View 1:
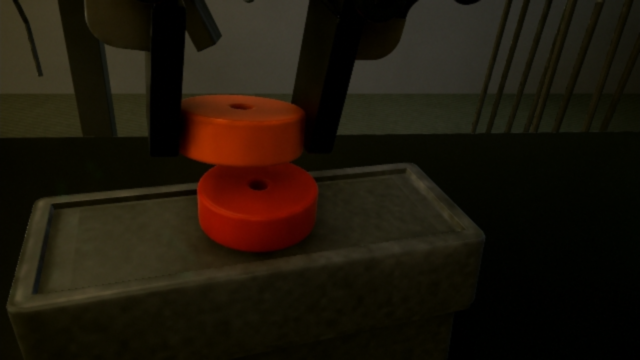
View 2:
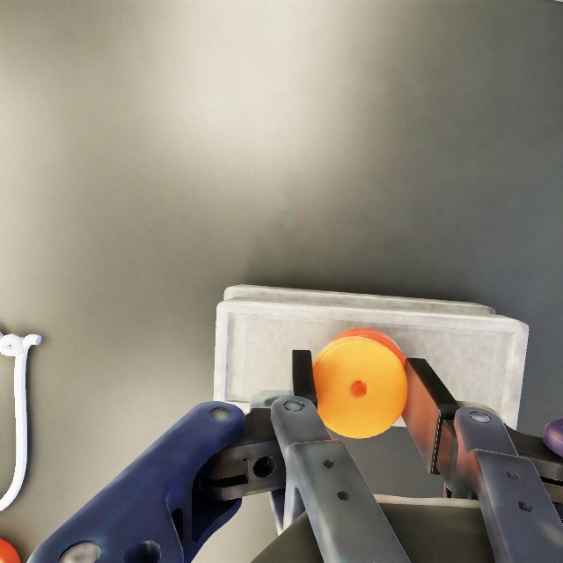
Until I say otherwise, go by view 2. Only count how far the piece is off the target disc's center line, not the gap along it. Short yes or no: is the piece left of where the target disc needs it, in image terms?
Yes

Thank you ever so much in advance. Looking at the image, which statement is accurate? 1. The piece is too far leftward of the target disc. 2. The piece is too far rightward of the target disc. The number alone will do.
1

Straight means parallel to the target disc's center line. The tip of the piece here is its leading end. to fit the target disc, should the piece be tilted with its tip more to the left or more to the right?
right

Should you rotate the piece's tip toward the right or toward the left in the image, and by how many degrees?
Toward the right, 7.2°

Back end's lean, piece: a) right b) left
a

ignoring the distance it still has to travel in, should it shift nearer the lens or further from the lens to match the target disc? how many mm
further from the lens, 2.4 mm

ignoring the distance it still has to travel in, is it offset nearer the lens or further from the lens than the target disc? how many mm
nearer the lens, 2.4 mm

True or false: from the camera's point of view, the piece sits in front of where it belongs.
True

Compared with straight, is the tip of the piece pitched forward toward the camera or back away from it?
The tip is pitched back away from the camera.
